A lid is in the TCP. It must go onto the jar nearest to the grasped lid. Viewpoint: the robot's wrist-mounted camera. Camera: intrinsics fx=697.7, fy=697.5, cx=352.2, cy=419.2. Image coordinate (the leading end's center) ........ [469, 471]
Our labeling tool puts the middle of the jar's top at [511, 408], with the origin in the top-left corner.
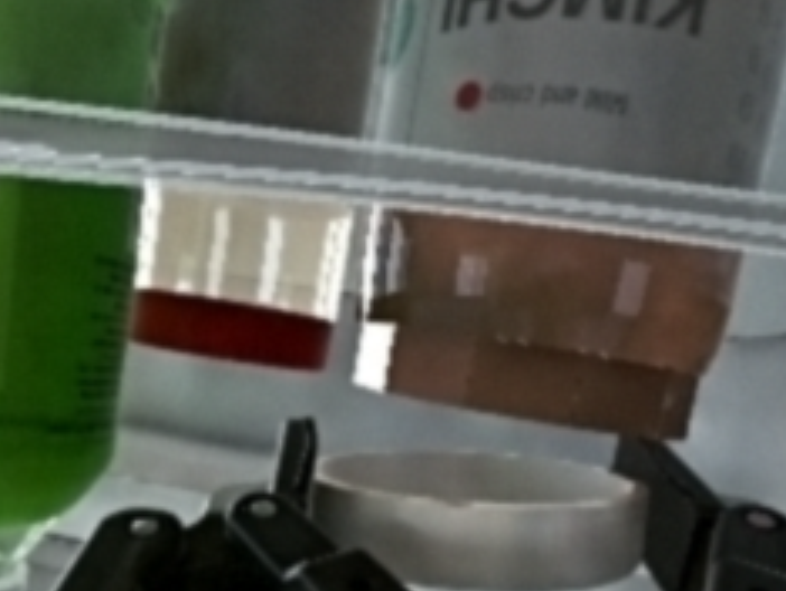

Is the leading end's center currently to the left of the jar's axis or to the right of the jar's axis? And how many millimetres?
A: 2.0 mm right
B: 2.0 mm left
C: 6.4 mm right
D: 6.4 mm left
D
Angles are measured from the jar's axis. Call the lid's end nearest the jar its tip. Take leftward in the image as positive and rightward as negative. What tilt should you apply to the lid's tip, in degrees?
-7°
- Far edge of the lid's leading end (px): [475, 451]
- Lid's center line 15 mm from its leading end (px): [466, 537]
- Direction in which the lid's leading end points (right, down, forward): [0.03, -1.00, -0.09]
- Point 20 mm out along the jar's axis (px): [494, 500]
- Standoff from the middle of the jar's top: 15.8 mm
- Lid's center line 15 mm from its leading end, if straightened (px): [457, 536]
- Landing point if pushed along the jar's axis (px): [482, 401]
